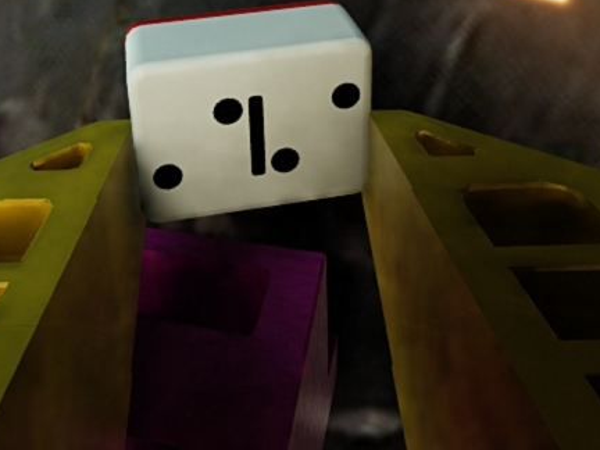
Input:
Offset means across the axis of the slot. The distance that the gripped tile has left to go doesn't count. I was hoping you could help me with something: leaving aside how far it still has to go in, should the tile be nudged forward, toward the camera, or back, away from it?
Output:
back
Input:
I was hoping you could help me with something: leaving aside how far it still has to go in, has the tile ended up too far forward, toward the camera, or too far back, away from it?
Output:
forward
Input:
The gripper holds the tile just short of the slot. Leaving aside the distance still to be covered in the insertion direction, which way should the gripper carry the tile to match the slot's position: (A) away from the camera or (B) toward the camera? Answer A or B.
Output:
A
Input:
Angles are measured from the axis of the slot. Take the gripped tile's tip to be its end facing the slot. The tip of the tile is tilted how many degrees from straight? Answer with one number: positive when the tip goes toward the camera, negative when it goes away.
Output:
-5°
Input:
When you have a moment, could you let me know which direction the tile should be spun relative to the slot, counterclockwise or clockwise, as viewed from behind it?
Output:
Clockwise
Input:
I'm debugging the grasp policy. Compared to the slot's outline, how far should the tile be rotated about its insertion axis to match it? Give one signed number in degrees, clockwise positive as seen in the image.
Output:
24°
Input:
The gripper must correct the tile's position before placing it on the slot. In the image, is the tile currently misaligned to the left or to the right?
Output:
To the right
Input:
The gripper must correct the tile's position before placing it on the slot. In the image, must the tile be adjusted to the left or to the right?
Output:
To the left
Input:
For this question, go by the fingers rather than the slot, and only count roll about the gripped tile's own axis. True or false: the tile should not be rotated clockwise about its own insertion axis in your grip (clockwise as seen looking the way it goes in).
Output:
False
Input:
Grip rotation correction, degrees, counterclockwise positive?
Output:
-9°
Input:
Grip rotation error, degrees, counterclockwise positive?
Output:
+9°
